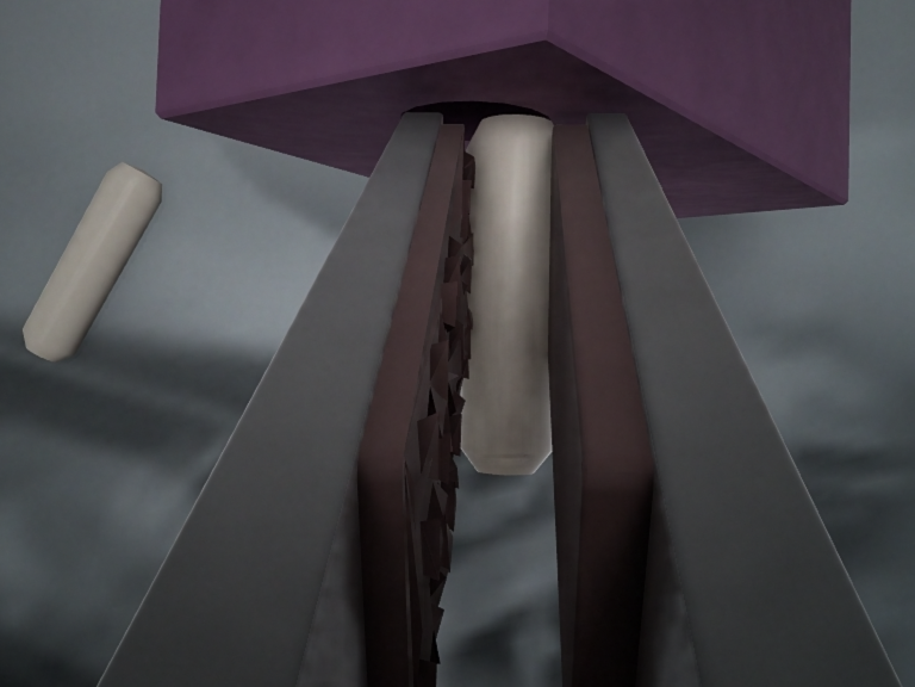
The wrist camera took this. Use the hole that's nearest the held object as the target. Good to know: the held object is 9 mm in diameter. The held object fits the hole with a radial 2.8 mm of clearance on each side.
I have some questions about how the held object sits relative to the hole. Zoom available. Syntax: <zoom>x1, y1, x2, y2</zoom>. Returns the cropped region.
<zoom>280, 0, 780, 500</zoom>
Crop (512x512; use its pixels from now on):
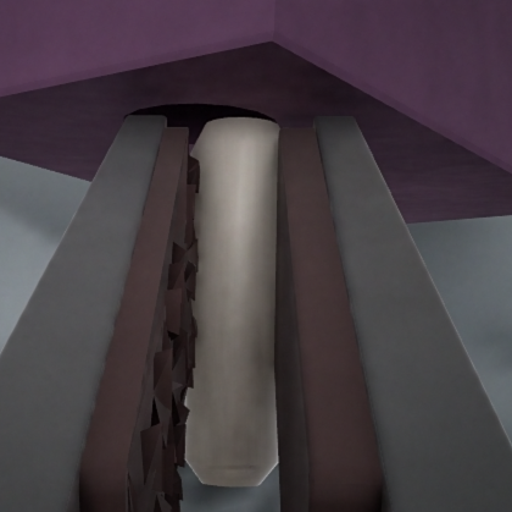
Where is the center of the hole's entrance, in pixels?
(200, 125)
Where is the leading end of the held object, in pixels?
(242, 121)
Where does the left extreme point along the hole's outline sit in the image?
(120, 123)
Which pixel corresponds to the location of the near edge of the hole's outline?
(199, 103)
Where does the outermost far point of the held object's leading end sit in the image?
(241, 131)
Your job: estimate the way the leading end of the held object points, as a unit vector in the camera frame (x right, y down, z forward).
[0.03, -1.00, 0.03]
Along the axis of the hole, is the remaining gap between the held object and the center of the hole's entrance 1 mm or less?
Yes
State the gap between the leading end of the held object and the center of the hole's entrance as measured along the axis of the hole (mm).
0.4
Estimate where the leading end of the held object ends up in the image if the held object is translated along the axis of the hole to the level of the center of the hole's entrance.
(242, 116)
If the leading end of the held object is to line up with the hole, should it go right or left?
Left
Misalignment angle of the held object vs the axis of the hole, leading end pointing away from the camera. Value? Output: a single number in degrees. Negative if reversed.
-1.2
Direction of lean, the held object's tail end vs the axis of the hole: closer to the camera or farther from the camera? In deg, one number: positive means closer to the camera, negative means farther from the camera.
-1.2
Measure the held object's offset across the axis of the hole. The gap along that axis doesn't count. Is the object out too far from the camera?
No
